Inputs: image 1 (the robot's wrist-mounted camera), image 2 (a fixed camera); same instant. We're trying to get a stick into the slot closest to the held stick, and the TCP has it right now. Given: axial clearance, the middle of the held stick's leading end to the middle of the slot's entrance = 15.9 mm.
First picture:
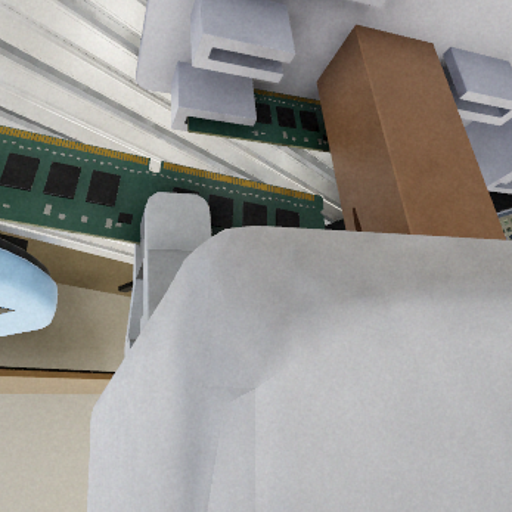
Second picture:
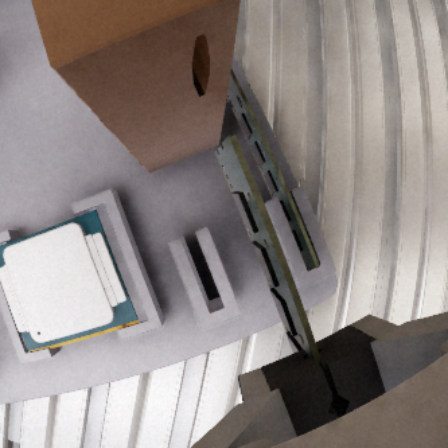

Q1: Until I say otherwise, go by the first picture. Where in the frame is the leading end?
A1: x=324, y=234

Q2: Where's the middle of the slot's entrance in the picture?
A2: x=361, y=246

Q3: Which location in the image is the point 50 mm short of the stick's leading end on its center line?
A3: x=184, y=206

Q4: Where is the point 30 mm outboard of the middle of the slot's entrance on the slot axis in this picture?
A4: x=285, y=241

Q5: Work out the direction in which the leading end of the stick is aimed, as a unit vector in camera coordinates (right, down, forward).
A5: [0.95, 0.19, 0.24]

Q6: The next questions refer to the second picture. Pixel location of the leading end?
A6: x=222, y=144

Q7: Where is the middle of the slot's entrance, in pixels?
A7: x=201, y=70

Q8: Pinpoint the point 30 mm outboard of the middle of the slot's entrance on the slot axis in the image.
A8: x=261, y=202

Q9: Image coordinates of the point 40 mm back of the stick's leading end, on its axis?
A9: x=290, y=315

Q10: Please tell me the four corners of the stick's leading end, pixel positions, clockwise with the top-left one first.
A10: x=228, y=135, x=234, y=133, x=219, y=150, x=214, y=152

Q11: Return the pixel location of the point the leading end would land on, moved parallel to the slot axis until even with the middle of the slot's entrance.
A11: x=193, y=78

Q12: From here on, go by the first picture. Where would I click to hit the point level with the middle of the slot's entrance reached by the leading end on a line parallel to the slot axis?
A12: x=363, y=237

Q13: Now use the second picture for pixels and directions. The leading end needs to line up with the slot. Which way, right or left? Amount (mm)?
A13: Right, 2.4 mm

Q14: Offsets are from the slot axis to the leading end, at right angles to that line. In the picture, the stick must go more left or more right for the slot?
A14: More right

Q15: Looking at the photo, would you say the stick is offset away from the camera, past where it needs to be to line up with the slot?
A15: Yes

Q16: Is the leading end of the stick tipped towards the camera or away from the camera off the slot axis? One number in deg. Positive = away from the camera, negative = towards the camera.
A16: -7

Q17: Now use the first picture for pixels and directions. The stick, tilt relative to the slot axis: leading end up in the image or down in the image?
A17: Down
